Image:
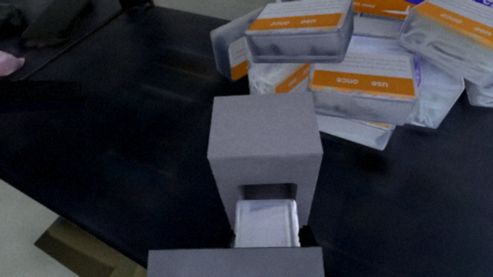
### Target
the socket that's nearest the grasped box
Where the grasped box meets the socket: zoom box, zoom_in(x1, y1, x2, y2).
zoom_in(200, 120, 340, 260)
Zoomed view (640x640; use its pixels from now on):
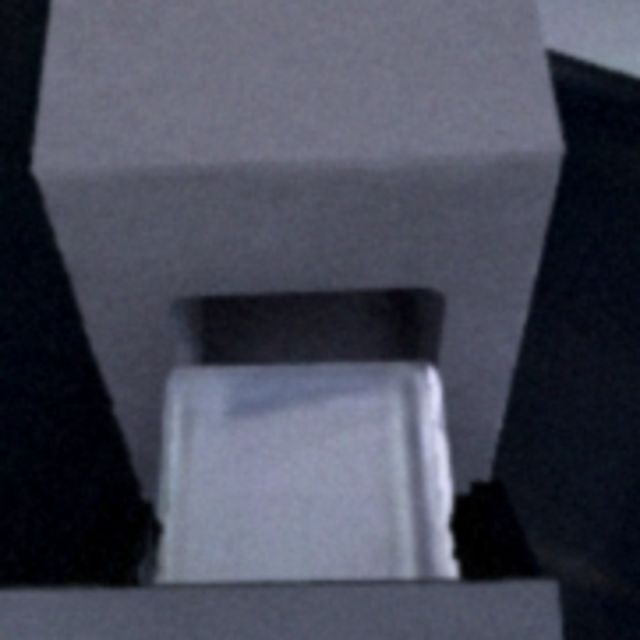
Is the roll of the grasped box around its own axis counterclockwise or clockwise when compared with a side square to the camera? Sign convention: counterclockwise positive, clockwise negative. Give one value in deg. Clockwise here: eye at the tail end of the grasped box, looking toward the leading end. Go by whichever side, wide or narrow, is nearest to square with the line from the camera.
2
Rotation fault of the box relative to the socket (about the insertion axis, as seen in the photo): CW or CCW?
CCW
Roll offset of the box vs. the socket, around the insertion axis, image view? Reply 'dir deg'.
ccw 2
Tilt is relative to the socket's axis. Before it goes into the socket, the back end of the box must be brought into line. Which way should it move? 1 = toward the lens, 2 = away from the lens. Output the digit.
2
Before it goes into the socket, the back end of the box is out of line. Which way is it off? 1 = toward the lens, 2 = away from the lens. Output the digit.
1
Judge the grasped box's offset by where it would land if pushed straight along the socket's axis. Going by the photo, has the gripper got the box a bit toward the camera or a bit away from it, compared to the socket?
A bit toward the camera, 2.2 mm.
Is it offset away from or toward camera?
Toward
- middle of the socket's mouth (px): (308, 391)
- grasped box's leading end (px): (310, 448)
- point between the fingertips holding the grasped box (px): (307, 597)
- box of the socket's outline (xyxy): [161, 287, 447, 470]
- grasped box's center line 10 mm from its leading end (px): (312, 516)
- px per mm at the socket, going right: 6.8
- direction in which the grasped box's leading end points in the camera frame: [0.02, -0.75, 0.66]
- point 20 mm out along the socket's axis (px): (313, 525)
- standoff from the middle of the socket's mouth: 9.8 mm
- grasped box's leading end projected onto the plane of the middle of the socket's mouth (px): (308, 384)
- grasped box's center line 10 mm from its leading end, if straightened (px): (313, 518)
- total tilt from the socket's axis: 3°
